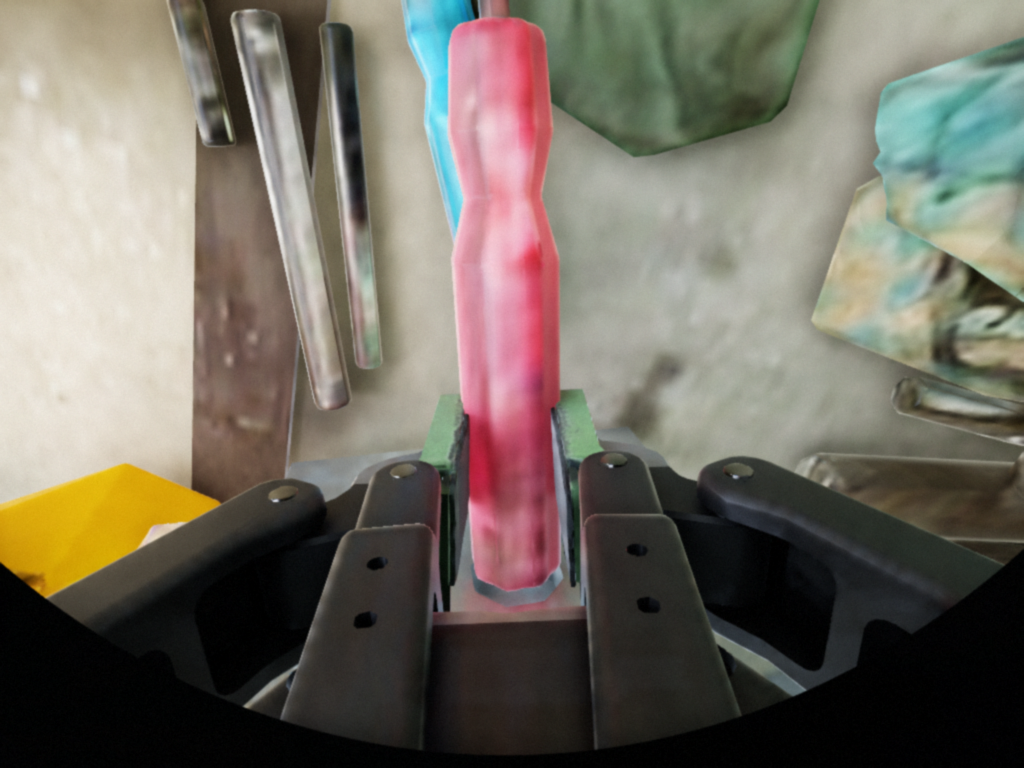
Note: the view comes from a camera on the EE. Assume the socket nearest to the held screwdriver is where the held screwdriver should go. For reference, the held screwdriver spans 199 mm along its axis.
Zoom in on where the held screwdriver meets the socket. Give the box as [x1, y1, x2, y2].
[250, 170, 780, 700]
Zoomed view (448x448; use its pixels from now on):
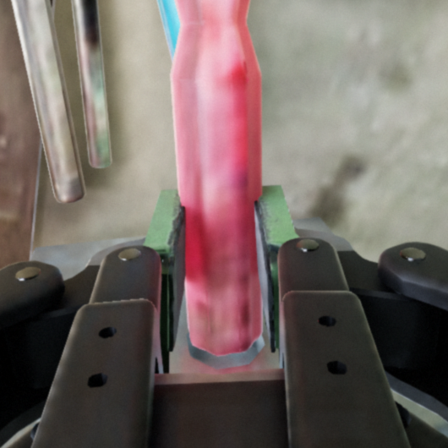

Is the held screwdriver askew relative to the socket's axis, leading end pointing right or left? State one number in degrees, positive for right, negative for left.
1

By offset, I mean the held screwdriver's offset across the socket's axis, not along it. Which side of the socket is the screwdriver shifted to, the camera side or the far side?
The camera side, 2 mm.

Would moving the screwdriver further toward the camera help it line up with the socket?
No

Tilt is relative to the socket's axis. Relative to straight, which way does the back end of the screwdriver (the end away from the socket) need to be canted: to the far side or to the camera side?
Camera side
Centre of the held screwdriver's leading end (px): [225, 335]
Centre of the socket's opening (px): [225, 339]
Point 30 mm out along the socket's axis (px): [223, 259]
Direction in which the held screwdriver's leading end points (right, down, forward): [0.04, 0.94, 0.33]
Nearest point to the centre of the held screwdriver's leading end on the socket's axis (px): [224, 331]
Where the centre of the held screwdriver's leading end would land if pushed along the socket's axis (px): [225, 342]
